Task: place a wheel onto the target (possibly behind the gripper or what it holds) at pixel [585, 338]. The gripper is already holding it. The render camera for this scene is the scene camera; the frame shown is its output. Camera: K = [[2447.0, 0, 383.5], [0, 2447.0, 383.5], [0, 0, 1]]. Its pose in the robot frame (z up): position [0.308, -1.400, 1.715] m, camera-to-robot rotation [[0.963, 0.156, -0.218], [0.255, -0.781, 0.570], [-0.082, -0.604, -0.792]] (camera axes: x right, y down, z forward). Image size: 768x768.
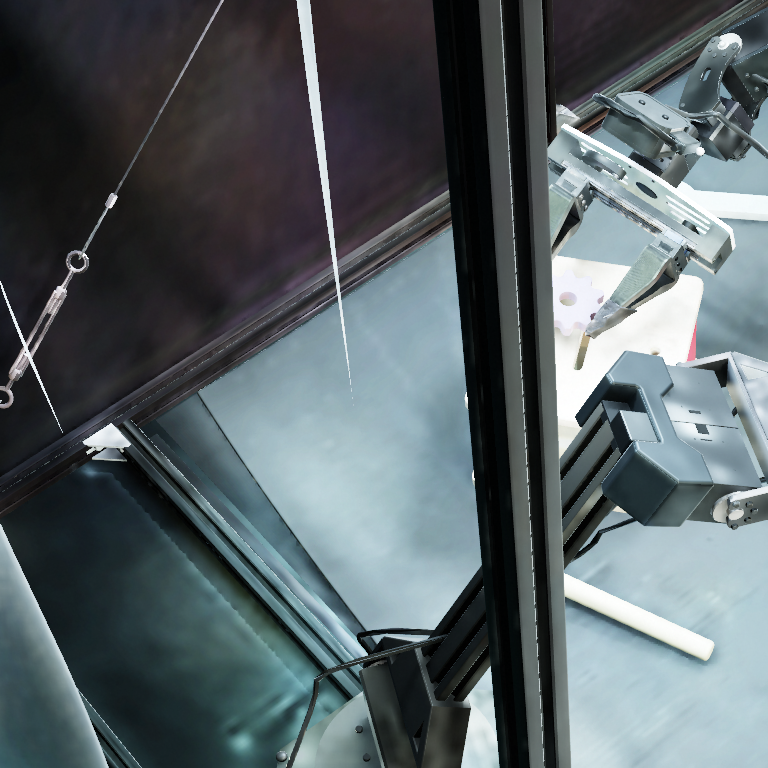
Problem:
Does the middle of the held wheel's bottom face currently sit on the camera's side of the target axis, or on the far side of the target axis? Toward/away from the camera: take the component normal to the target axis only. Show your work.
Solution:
Lower end at (567, 306), target at (585, 338)
Gap along the axis ≈ 31.3 mm
Pushed straight on, it lands at (568, 332)
Its miss has a component of 6.8 px away from the camera
Scale that way ≈ 1.06 px/mm
Offset = 6.8 / 1.06 = 6.4 mm
So: Far side
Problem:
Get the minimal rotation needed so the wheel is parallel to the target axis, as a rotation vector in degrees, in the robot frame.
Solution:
[0, -6, 0]
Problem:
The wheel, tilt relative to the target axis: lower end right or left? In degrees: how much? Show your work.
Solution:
Lower end at (567, 306)
10 mm back along its center line: (568, 297)
If it were straight, that would be at (566, 297)
The difference has a component of 1.5 px right
At about 1.38 px/mm, that's 1.5 / 1.38 = 1.1 mm
Its upper end leans asin(1.1 / 10) = 6° that way, so its lower end points left
So: 6° left
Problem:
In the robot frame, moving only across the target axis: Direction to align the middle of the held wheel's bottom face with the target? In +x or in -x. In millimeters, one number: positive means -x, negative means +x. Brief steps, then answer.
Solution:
Move right ≈ 12.9 mm, along [0.97, 0.23, 0.00]
Move away from the camera ≈ -6.4 mm, along [-0.23, 0.97, 0.00]
x: 12.9 × 0.97 + -6.4 × -0.23 = 14.0 mm
So: -14.0
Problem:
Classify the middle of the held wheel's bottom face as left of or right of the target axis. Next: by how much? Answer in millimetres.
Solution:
12.9 mm left
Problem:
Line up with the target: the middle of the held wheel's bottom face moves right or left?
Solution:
Right
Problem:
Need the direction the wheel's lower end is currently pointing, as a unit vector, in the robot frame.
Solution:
[-0.11, 0.00, -0.99]
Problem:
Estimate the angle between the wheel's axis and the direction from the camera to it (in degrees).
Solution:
38
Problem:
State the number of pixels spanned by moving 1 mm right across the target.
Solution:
1.4
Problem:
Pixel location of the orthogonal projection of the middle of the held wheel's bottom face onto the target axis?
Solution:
(585, 312)
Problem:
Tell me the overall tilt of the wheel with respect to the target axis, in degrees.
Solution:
6
